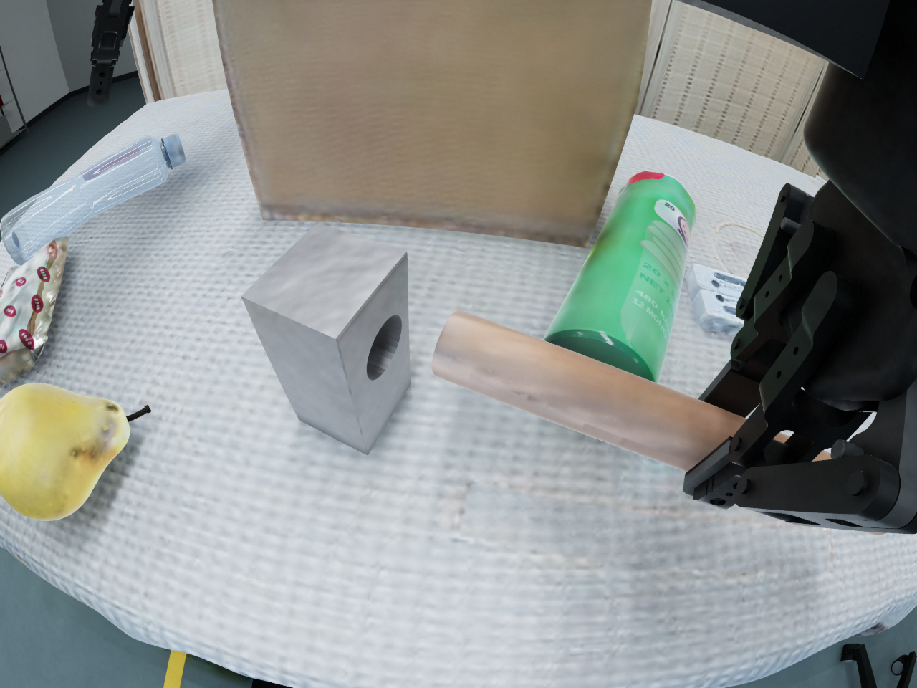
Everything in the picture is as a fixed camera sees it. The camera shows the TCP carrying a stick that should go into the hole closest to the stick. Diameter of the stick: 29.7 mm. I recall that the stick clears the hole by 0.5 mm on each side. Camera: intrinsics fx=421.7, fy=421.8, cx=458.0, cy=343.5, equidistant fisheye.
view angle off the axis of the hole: 70°

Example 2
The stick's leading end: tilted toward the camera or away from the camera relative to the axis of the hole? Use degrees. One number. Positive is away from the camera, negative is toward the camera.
1

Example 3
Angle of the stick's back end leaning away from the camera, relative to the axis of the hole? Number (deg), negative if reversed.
-1
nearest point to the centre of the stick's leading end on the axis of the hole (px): [434, 368]
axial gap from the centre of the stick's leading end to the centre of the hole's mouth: 24.1 mm
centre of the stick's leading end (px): [445, 342]
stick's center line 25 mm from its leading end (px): [501, 363]
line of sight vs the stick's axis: 76°
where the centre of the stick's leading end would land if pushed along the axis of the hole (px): [395, 322]
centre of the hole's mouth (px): [385, 347]
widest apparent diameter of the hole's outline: 70 px
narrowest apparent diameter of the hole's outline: 24 px
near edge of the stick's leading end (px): [437, 337]

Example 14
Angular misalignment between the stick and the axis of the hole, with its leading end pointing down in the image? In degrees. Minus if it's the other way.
1
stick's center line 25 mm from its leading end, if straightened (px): [500, 364]
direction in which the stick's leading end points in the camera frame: [-0.91, -0.35, 0.22]

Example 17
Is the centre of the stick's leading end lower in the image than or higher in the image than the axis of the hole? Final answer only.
higher

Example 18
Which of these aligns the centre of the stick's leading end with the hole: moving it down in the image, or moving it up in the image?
down
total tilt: 2°
